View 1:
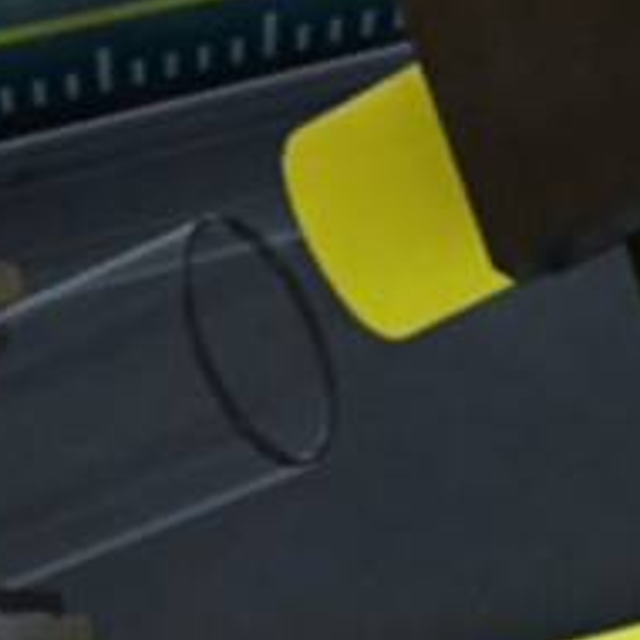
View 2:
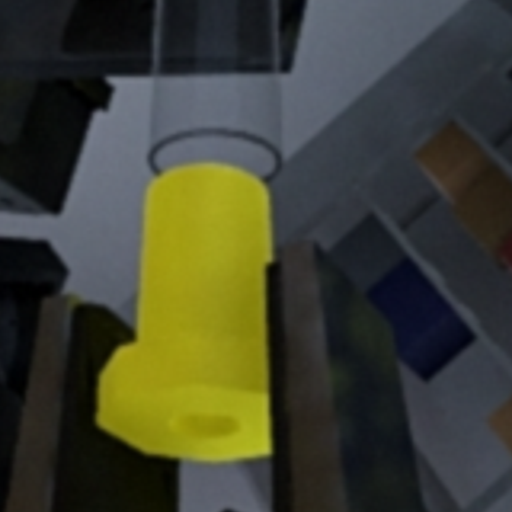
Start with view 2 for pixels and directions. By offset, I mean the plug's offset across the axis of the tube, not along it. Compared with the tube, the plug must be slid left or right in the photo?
Right
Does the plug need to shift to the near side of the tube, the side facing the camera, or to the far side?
far
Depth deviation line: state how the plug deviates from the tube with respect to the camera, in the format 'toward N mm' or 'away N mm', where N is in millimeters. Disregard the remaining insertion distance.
toward 5.6 mm
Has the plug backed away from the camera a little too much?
No
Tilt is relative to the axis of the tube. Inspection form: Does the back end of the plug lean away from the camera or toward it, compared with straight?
The back end leans 6° toward the camera.
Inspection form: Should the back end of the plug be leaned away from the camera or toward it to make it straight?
The back end should be leaned 6° away from the camera.
